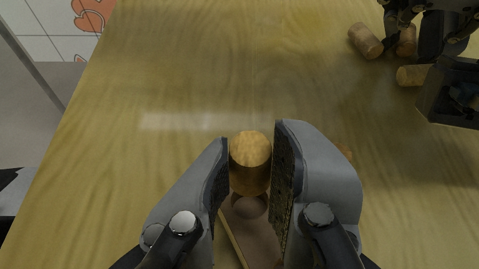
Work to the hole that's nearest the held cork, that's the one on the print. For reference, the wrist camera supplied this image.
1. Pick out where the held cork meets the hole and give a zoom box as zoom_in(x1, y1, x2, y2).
zoom_in(190, 120, 330, 260)
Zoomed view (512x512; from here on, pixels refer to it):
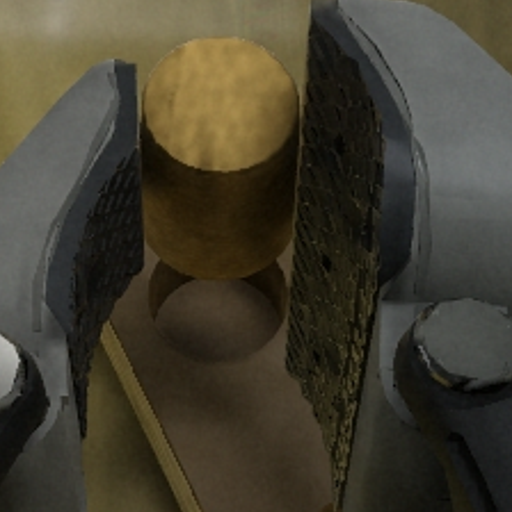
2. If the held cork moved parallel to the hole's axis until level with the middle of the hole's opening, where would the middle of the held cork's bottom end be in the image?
[216, 314]
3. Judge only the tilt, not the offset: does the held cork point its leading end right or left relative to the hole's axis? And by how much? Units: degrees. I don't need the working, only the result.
0°
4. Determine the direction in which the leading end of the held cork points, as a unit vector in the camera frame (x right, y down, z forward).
[0.02, 0.50, 0.86]
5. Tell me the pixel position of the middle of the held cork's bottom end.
[217, 203]
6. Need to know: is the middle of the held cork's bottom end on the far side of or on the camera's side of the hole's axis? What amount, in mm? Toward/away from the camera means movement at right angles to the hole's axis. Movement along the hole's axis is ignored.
Camera's side, 4 mm
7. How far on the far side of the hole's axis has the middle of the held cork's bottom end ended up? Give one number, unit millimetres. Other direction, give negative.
-4
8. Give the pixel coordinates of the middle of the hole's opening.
[217, 293]
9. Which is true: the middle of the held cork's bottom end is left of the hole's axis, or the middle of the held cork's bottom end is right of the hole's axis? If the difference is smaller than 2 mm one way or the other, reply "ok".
ok
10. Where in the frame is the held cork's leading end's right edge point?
[300, 204]
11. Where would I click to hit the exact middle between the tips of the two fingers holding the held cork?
[219, 77]
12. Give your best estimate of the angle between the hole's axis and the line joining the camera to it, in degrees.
24°
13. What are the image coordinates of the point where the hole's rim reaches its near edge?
[217, 362]
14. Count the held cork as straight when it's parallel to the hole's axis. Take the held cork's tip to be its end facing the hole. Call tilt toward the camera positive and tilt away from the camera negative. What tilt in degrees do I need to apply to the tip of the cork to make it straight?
+6°
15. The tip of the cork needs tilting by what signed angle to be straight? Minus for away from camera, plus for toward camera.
+6°
